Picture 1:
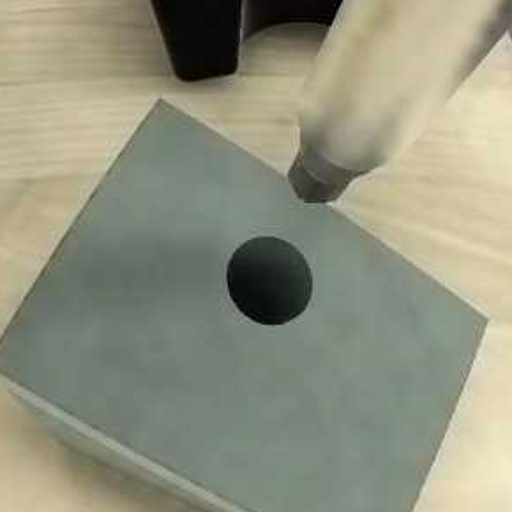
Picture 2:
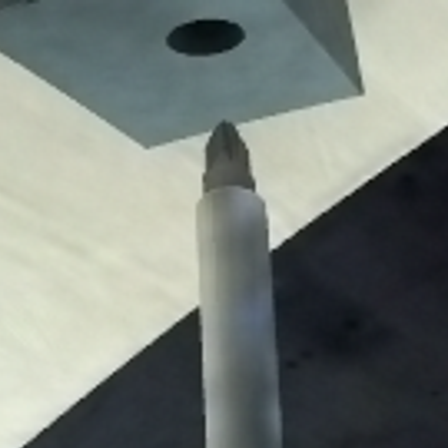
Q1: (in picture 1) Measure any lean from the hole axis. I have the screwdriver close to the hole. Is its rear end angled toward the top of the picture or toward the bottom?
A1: Top
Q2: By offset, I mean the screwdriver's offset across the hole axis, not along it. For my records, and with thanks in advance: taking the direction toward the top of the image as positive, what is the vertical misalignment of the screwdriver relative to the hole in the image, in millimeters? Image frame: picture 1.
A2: +4.8 mm
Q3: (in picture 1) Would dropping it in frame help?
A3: Yes
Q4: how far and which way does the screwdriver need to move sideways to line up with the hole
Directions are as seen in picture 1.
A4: 2.9 mm right
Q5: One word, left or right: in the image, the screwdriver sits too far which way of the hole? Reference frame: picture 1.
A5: left
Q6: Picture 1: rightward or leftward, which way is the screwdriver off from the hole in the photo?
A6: leftward
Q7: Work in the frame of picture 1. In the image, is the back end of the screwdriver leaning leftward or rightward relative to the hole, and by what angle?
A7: Leftward, 8°
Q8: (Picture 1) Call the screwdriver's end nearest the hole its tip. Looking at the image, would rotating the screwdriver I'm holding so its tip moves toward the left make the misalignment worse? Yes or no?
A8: No
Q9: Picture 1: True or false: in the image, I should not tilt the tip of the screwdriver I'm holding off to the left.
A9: False
